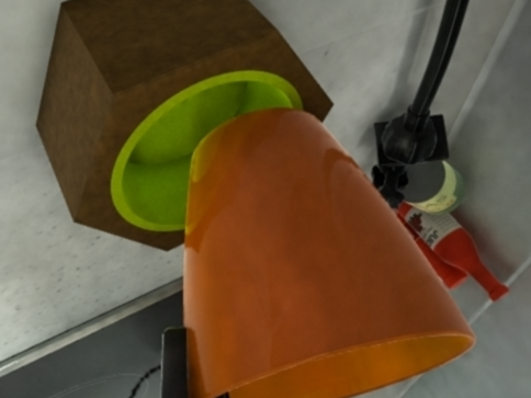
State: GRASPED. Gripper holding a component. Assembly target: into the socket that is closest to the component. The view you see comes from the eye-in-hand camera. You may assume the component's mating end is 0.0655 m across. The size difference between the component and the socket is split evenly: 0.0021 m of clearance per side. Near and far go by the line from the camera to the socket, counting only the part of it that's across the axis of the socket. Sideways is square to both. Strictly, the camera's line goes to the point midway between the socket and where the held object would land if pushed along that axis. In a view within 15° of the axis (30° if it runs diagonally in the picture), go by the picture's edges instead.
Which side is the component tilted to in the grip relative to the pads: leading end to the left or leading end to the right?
left

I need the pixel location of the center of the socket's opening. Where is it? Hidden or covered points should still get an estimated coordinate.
(213,160)

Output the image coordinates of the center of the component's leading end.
(258,152)

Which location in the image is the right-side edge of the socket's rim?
(291,104)

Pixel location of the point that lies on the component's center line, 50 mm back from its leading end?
(299,282)

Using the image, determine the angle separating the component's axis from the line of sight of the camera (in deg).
55.8 degrees

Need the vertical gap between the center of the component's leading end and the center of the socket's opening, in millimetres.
7 mm

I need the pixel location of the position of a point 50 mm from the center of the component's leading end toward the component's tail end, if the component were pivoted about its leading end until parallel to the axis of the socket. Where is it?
(341,262)

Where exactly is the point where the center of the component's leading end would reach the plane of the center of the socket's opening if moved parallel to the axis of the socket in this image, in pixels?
(248,139)
